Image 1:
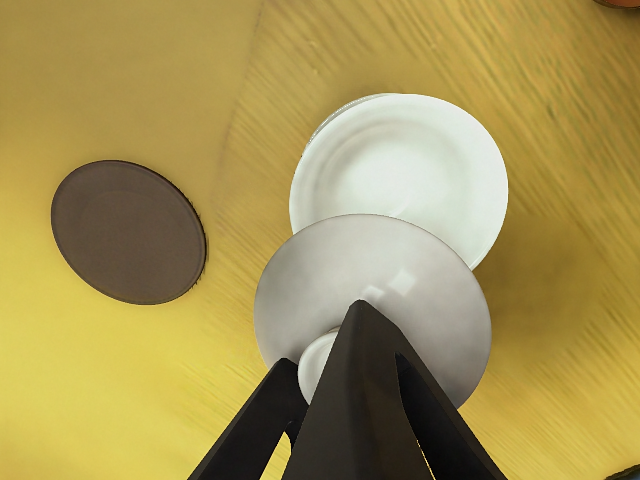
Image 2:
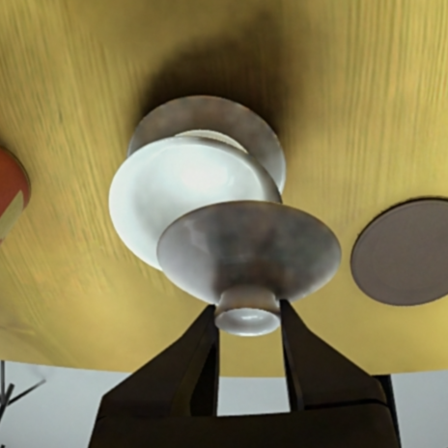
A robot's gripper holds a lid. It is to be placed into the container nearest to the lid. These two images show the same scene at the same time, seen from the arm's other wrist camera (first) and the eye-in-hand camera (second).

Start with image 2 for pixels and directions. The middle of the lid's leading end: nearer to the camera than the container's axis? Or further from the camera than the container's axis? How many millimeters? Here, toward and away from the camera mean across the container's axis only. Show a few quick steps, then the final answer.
Image 2: leading end at [248, 258], container at [195, 215]
Image 1: leading end at [362, 328], container at [395, 211]
Let g be the gap along the axis, d the offset away from image 2's camera, and s the offset to the right in image 2
s ≈ 26.6 mm
In image 2 it looks 12.0 mm out along the axis: 0.61 g + 0.79 d - 0.07 s = 12.0
In image 1 it looks 27.8 mm out along the axis: 0.33 g - 0.94 d - 0.01 s = 27.8
Solving: g = 42.2 mm, d = -15.0 mm
So: 15.0 mm nearer

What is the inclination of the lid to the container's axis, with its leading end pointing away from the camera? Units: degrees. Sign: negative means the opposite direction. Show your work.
If it were straight, the lid would be seen about 42° from end-on
It's seen about 57° from end-on
Its tail end leans 57 - 42 = 15° further from the camera, so its leading end points nearer to the camera
So: -15

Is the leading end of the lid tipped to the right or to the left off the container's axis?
left
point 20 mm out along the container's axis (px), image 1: [404, 228]
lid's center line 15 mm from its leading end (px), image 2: [248, 291]
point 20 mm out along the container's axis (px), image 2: [189, 241]
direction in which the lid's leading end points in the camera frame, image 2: [0.04, -0.78, 0.62]
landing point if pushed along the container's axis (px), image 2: [253, 199]
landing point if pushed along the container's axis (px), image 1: [356, 269]

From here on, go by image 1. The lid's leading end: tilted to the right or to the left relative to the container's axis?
right

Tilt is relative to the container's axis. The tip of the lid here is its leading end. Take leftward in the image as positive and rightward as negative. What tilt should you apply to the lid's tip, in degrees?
7°
